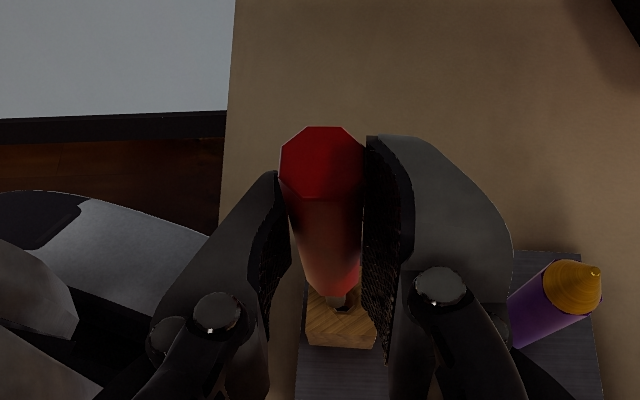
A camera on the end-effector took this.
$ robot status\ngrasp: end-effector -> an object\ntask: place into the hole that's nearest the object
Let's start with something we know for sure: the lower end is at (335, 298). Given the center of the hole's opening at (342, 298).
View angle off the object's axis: 14°
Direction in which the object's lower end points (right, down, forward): [0.05, 0.42, 0.91]

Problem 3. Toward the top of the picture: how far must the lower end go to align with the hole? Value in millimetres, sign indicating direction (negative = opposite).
0.4
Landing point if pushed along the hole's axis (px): (335, 299)
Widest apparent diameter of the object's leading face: 20 px
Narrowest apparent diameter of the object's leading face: 20 px
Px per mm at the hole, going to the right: 2.3
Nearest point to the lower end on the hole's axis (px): (342, 297)

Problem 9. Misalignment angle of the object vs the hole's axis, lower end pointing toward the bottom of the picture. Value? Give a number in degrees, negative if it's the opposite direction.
-1

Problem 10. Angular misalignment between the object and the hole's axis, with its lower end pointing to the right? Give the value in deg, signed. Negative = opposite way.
1
